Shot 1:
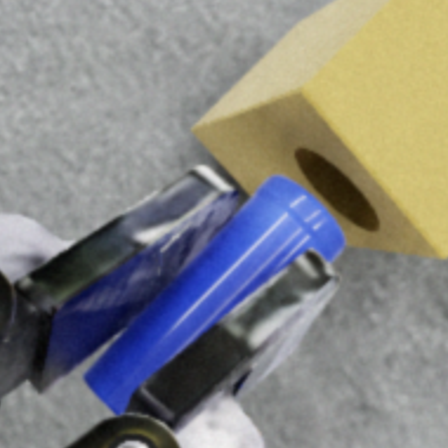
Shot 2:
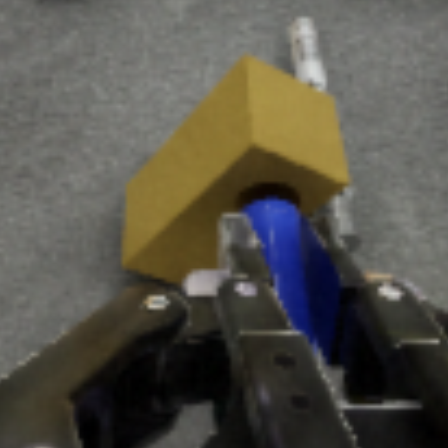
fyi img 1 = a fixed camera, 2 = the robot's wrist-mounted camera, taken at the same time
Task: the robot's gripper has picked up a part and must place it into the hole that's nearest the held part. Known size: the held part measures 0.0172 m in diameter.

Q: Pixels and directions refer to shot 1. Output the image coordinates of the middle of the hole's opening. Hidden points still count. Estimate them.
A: (336, 190)
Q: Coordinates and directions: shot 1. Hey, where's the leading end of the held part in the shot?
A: (309, 209)
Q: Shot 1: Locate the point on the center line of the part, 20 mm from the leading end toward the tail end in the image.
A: (226, 296)
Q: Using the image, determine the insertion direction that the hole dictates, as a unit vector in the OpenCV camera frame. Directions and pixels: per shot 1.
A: [0.69, -0.71, 0.12]
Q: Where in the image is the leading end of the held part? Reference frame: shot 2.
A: (268, 215)
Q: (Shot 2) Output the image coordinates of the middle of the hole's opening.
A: (267, 202)
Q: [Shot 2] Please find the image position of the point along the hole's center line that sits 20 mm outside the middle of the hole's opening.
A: (273, 261)
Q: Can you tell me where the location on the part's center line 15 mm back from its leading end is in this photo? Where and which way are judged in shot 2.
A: (273, 260)
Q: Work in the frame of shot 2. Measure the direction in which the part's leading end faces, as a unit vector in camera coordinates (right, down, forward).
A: [0.01, -0.78, 0.63]
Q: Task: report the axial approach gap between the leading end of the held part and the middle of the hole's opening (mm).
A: 6.0
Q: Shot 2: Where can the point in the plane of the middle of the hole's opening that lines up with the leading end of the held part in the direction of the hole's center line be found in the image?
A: (266, 199)
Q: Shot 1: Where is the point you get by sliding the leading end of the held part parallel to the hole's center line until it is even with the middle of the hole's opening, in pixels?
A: (334, 184)
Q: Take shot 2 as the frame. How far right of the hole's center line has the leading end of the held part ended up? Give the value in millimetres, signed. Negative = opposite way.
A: -0.1
